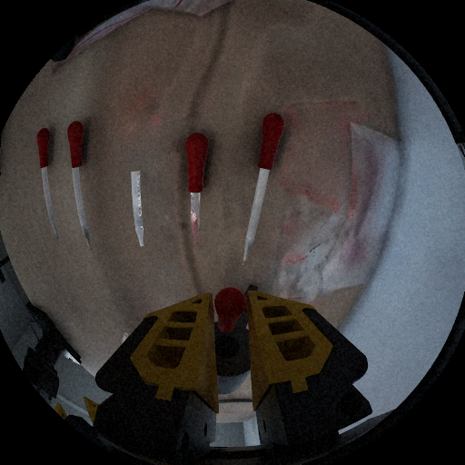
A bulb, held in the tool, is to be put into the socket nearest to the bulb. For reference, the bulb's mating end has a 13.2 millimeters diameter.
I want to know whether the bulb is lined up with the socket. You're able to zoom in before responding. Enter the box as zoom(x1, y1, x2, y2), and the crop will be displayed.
zoom(160, 240, 300, 380)
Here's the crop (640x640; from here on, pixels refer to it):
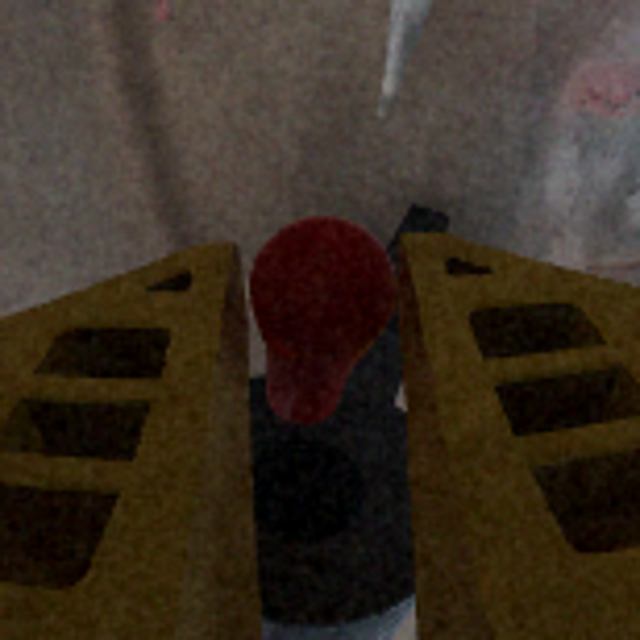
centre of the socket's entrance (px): (305, 487)
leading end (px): (303, 392)
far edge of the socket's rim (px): (316, 440)
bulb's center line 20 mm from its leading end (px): (313, 336)
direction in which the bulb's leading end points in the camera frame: [-0.09, 0.77, 0.63]
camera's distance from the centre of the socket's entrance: 11.9 cm
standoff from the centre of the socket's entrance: 10.0 mm
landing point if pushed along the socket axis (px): (294, 430)
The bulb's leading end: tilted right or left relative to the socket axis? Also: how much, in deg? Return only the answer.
0.0°
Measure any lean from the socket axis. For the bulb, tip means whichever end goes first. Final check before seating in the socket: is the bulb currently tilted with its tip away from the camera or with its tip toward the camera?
It is tilted with its tip 16.9° away from the camera.
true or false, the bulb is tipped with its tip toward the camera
false
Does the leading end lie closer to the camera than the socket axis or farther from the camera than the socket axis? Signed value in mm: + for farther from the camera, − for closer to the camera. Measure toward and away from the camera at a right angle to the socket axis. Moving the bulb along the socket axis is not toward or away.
9.7
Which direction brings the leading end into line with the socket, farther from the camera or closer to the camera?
closer
